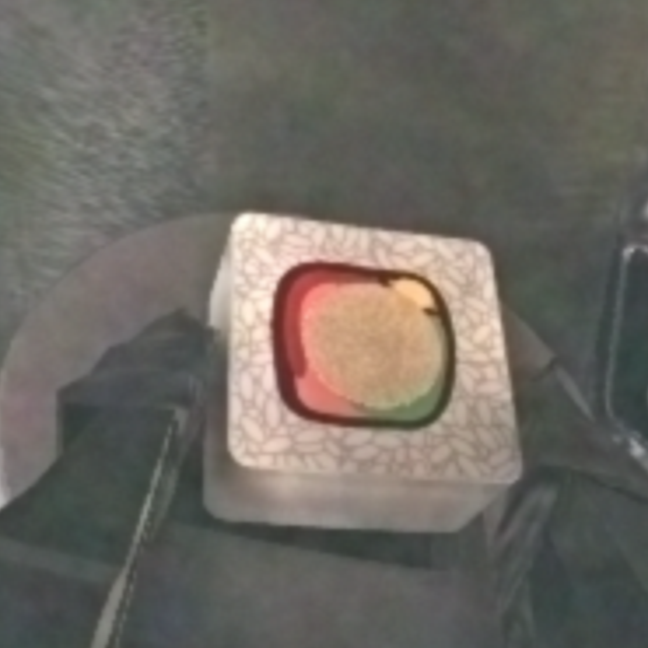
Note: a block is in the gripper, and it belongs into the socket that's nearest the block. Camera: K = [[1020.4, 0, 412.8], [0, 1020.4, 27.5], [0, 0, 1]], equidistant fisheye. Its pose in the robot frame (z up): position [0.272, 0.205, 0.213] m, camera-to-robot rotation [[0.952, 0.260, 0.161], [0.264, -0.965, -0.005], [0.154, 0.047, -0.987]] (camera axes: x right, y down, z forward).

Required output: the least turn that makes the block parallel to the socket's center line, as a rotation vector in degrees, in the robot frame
[-11, 0, 0]

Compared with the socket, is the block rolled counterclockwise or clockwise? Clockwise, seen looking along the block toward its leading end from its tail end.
Counterclockwise

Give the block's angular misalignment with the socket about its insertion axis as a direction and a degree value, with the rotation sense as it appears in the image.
anticlockwise 8 deg

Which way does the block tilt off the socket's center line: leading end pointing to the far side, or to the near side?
Far side

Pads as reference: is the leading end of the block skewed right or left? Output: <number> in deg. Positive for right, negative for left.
0

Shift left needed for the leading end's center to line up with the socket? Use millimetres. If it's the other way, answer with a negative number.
0.2

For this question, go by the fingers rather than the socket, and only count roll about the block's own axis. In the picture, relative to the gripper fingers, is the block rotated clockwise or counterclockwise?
It's rotated counterclockwise.

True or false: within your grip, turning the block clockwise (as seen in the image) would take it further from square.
False

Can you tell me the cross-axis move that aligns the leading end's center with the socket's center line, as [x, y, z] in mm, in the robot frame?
[-0.3, -0.1, 0.2]

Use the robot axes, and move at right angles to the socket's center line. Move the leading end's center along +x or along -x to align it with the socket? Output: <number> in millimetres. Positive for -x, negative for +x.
0.3
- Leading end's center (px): [333, 409]
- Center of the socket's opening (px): [321, 431]
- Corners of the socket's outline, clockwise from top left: [203, 299], [452, 354], [459, 573], [159, 519]
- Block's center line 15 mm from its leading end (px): [360, 365]
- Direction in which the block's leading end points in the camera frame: [-0.30, 0.70, 0.65]
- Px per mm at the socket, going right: 6.7
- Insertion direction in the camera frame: [-0.31, 0.81, 0.49]
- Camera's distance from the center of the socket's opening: 15.6 cm
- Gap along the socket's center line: 5.6 mm
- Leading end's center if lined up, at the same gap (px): [331, 410]
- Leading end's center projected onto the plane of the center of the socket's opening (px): [323, 430]
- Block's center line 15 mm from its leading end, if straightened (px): [361, 347]
